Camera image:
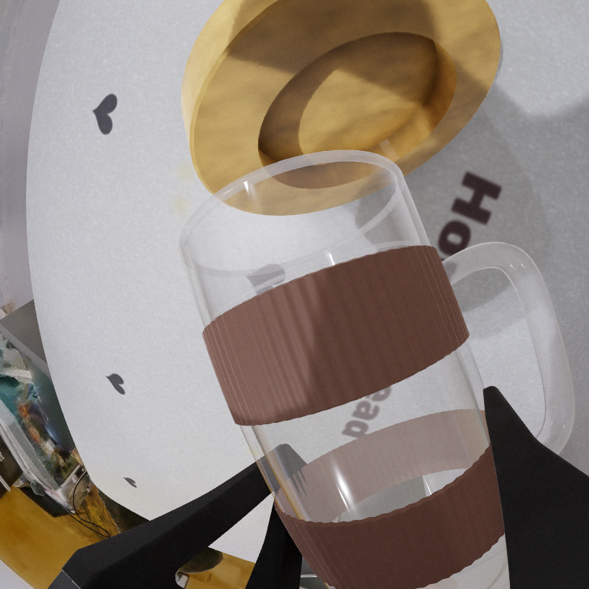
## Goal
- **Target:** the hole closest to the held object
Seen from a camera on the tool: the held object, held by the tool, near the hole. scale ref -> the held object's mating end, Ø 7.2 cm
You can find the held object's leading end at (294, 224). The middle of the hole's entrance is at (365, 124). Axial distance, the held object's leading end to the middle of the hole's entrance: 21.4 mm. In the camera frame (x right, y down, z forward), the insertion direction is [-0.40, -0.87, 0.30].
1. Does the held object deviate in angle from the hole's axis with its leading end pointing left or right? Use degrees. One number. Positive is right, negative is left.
+3
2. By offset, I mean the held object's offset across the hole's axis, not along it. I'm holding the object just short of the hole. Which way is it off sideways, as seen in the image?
Left.
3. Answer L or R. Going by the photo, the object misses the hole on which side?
L
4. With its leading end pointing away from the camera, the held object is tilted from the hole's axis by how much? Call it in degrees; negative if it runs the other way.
-1
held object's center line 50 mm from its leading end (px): (353, 381)
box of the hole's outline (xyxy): [258, 32, 456, 188]
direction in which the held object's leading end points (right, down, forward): [-0.35, -0.89, 0.28]
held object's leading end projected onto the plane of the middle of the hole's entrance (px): (272, 171)
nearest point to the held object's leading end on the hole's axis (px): (395, 173)
